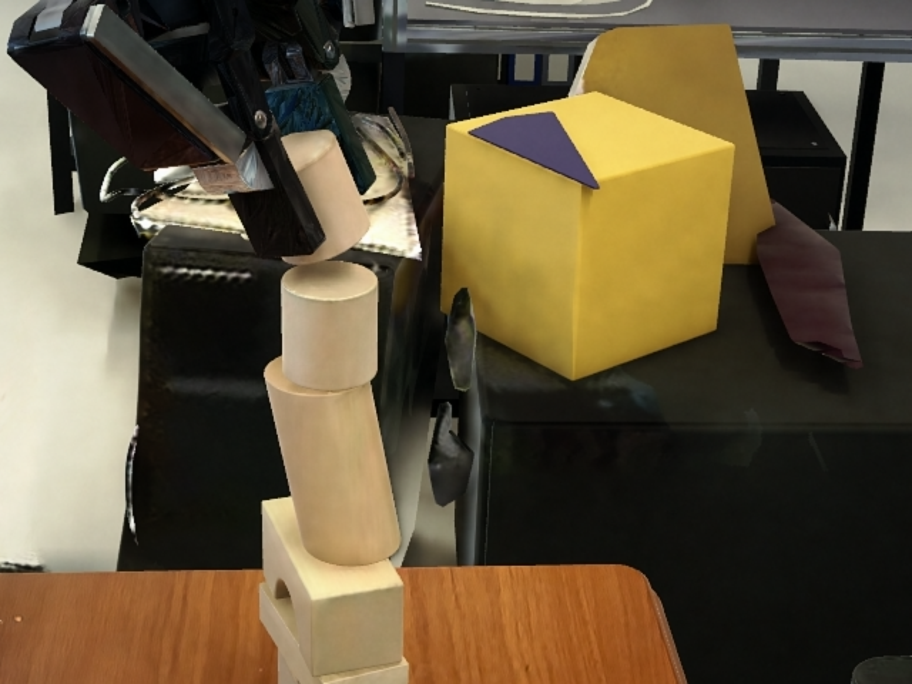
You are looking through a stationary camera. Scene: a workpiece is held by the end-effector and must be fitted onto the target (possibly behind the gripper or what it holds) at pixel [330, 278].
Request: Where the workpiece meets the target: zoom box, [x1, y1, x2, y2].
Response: [210, 70, 460, 320]
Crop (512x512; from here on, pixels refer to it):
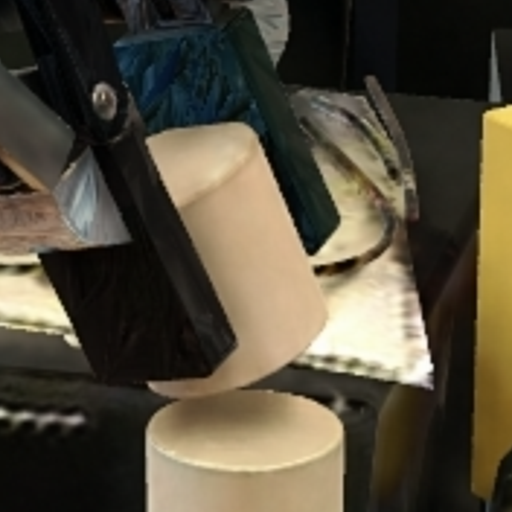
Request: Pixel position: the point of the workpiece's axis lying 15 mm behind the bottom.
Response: (199, 258)
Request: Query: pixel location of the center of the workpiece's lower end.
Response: (237, 346)
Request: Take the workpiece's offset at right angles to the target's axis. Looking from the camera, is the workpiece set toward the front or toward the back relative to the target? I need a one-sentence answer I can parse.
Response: It is set toward the back.
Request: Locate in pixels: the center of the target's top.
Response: (246, 426)
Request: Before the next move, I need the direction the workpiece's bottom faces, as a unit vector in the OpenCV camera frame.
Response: [0.33, 0.81, 0.48]
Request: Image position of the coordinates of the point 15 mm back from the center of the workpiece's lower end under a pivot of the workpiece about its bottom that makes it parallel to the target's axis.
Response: (238, 249)
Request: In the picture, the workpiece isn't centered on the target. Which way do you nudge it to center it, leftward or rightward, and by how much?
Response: Rightward, 1 mm
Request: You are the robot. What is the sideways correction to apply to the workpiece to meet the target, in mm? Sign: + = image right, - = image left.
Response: +1 mm
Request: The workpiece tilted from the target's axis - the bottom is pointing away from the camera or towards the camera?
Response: Away
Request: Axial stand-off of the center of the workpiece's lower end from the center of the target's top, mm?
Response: 8 mm
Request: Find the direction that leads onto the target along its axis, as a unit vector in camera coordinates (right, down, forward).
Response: [-0.03, 0.90, 0.43]
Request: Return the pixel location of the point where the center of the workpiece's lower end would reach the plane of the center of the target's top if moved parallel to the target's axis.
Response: (237, 396)
